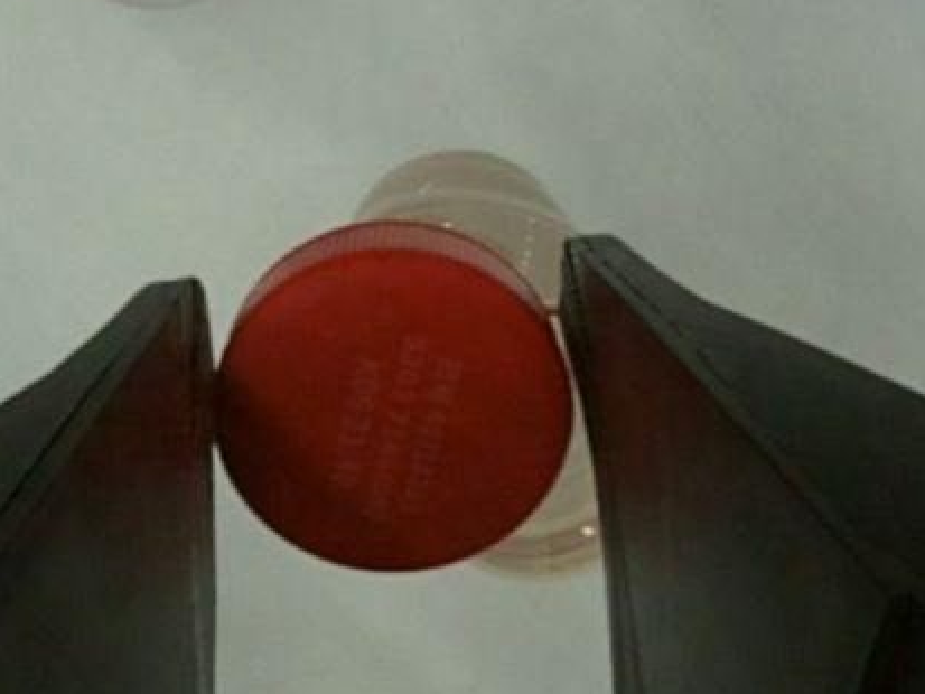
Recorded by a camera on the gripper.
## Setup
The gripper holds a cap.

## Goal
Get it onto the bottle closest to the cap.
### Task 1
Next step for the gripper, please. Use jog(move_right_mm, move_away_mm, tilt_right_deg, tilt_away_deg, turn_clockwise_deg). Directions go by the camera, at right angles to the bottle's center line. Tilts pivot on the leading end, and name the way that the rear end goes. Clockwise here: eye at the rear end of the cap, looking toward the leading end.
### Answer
jog(16.8, 20.0, 1, -3, 0)
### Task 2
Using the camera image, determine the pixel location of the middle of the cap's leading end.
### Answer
[392, 384]
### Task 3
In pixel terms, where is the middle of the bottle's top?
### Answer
[549, 478]
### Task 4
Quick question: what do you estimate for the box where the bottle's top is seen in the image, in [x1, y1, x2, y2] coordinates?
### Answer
[421, 358, 671, 583]
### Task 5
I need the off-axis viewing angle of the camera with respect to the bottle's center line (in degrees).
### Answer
29 deg
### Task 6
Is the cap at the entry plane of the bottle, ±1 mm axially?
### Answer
No
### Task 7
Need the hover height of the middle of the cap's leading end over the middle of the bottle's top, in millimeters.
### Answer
6.2 mm
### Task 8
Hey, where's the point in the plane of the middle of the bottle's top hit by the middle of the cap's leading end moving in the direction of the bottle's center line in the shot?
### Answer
[393, 366]
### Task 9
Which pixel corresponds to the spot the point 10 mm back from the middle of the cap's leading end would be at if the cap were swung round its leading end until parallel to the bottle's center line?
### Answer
[392, 418]
